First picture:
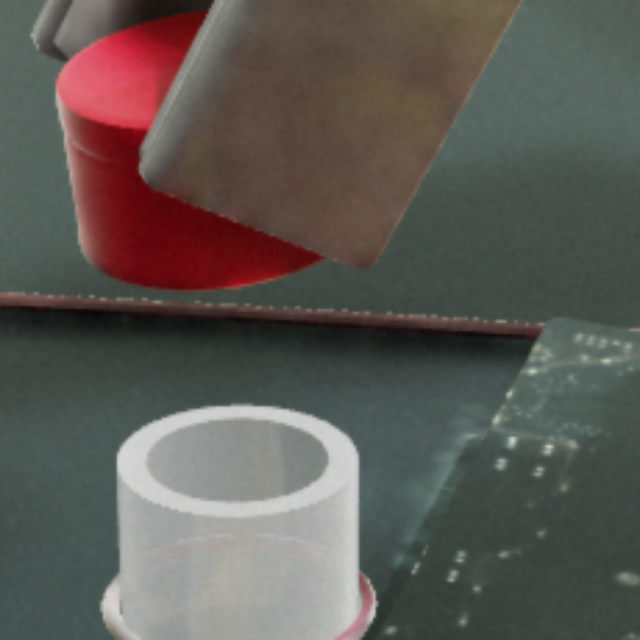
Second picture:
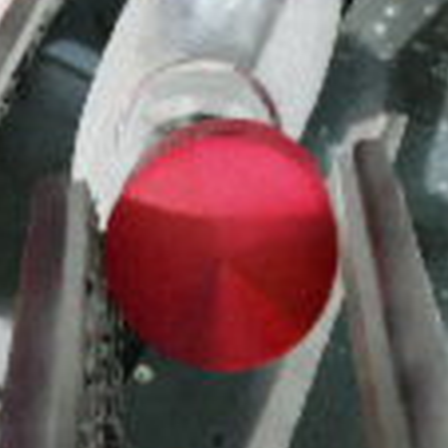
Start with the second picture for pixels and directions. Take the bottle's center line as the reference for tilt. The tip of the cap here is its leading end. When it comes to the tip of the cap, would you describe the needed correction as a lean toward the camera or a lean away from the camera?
Toward

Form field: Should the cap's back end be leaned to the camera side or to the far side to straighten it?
The back end should be leaned 8° to the far side.

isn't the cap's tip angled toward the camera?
no

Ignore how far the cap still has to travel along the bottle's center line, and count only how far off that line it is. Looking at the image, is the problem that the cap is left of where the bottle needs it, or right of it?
It's right of it.
